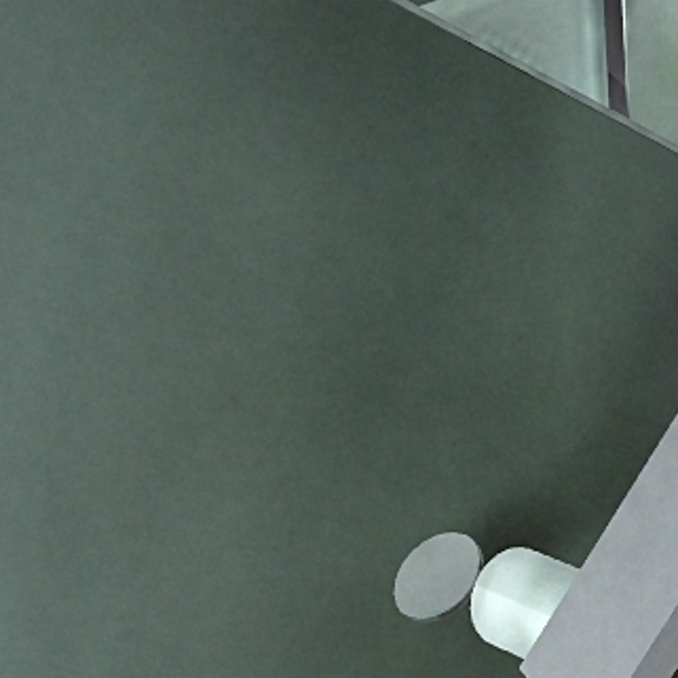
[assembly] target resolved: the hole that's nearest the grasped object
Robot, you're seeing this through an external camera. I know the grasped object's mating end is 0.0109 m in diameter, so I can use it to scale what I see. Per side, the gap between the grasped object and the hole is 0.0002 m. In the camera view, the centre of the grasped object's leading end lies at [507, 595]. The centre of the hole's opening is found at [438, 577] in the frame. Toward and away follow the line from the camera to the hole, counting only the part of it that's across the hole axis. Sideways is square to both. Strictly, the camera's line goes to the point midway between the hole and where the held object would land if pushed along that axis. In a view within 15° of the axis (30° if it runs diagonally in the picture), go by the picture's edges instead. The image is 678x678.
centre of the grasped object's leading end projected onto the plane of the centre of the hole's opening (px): [460, 550]
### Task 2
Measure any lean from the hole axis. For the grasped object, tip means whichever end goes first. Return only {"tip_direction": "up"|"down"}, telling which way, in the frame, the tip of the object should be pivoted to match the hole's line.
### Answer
{"tip_direction": "up"}
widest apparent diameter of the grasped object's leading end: 102 px
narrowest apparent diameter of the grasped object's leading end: 76 px
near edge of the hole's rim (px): [411, 551]
